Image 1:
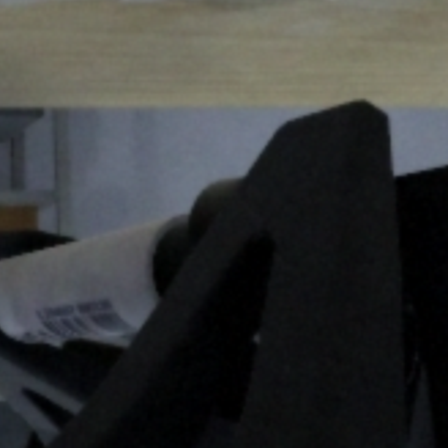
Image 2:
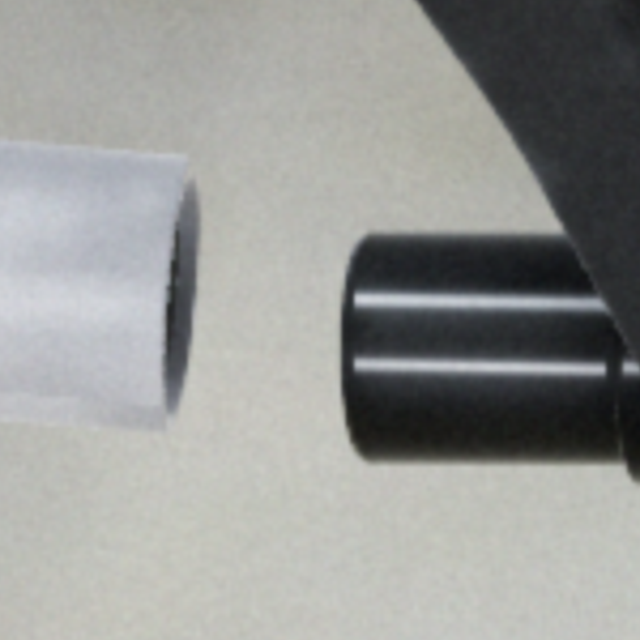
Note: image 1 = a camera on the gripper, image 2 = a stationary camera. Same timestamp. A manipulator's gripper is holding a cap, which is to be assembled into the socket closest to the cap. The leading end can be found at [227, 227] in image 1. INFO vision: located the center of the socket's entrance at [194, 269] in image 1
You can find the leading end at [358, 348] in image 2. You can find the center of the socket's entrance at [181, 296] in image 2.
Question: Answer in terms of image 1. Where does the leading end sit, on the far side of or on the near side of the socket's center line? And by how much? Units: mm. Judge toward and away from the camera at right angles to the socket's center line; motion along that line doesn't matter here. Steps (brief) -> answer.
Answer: Image 1: leading end at [227, 227], socket at [194, 269]
Image 2: leading end at [358, 348], socket at [181, 296]
Let g be the gap along the axis, d the offset away from image 1's camera, and s the offset downward in image 1
s ≈ -4.2 mm
In image 1 it looks 4.7 mm out along the axis: 0.52 g + 0.85 d + 0.02 s = 4.7
In image 2 it looks 9.1 mm out along the axis: 0.99 g - 0.04 d - 0.11 s = 9.1
Solving: g = 8.7 mm, d = 0.3 mm
Answer: far side, 0.3 mm
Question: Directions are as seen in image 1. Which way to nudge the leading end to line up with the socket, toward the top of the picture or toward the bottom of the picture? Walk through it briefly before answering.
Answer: Leading end at [227, 227], socket at [194, 269]
Gap along the axis ≈ 8.7 mm
Pushed straight in, it lands at [191, 235]
Its miss has a component of 33.4 px toward the top of the picture
Scale that way ≈ 8.04 px/mm
Offset = 33.4 / 8.04 = 4.2 mm
Answer: down
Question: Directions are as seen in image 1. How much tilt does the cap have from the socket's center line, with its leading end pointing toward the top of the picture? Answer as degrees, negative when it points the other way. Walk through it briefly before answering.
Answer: Leading end at [227, 227]
10 mm back along its center line: [271, 226]
If it were straight, that would be at [274, 217]
The difference has a component of 8.7 px toward the bottom of the picture
At about 8.92 px/mm, that's 8.7 / 8.92 = 1.0 mm
Its back end leans asin(1.0 / 10) = 6° that way, so its leading end points toward the top of the picture
Answer: +6
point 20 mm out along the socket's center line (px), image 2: [576, 332]
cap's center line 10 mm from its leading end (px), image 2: [554, 348]
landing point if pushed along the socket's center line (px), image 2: [186, 332]
